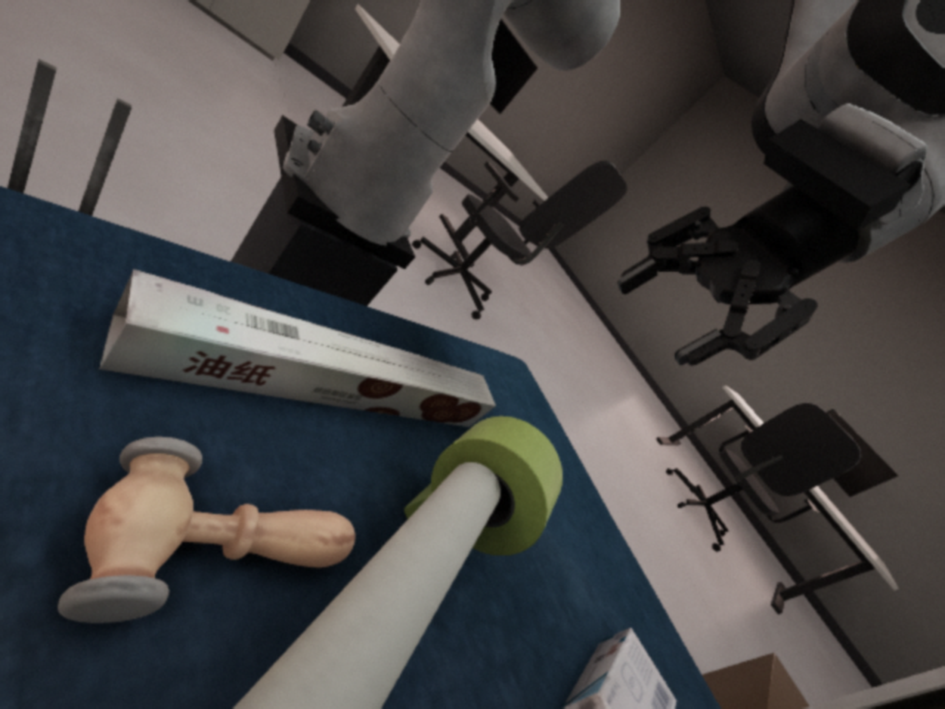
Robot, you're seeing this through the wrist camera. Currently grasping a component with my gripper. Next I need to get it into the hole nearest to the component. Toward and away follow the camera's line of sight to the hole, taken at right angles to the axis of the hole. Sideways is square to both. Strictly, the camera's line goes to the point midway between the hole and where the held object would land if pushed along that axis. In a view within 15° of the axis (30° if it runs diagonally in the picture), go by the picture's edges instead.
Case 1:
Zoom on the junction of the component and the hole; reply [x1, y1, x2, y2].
[340, 380, 610, 650]
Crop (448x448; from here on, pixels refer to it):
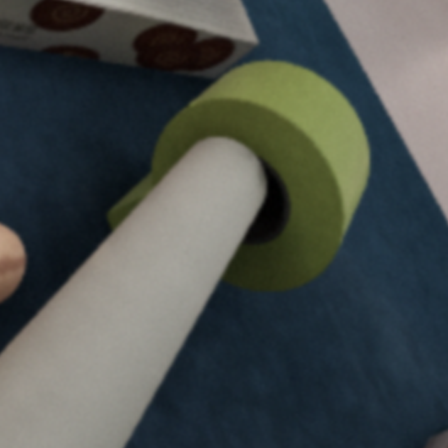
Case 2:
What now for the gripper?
Swing the component's back end 2.2° left and 5.4° away from the camera, pivoting on its leading end. Move the component 0.0098 m right and 0.0028 m away from the camera. Then guide it straight in.
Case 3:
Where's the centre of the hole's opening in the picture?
[241, 197]
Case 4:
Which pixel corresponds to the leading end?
[223, 179]
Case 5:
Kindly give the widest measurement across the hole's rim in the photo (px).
94
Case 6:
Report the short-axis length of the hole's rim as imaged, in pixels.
74
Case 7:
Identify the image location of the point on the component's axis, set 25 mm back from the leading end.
[201, 209]
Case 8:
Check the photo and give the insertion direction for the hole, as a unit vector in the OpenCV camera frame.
[0.40, -0.18, 0.90]
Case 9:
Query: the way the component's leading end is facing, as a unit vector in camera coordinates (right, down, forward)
[0.32, -0.13, 0.94]
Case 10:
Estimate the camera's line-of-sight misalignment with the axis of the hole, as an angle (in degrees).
37.1
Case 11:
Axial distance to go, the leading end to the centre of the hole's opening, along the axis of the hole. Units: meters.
0.0031 m
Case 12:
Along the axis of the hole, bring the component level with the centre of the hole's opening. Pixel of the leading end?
[226, 176]
